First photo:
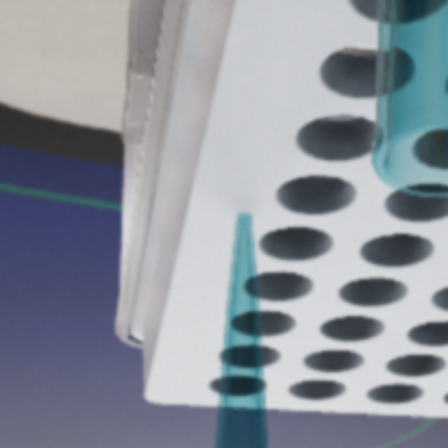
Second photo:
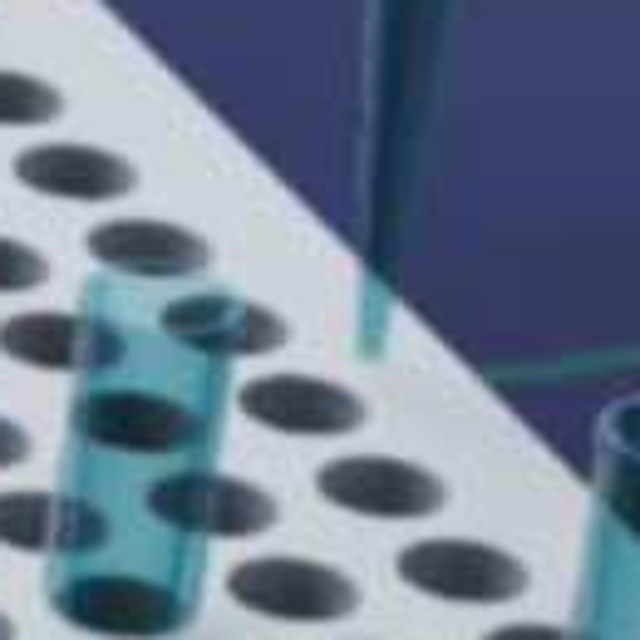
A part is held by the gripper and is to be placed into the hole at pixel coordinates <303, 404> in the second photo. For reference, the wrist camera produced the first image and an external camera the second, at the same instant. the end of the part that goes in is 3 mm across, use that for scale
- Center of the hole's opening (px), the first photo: (316,196)
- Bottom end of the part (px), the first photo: (244,215)
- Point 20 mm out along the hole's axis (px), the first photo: (317,397)
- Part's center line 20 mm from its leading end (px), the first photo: (241,414)
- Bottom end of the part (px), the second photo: (369,357)
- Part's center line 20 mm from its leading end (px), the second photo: (407,38)
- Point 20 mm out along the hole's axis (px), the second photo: (345,88)
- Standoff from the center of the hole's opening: 0.2 mm
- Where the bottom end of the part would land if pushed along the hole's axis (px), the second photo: (368,361)
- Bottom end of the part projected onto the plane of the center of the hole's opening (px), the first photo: (244,213)
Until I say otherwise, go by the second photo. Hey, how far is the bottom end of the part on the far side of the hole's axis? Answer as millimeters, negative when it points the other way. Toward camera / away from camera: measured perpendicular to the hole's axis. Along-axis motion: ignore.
6.9
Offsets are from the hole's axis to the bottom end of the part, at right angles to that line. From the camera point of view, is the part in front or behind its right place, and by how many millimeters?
Behind, 6.9 mm
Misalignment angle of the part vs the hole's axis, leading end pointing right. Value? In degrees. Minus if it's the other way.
1
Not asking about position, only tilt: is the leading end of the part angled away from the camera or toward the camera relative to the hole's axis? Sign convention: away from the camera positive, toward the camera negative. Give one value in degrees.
-2
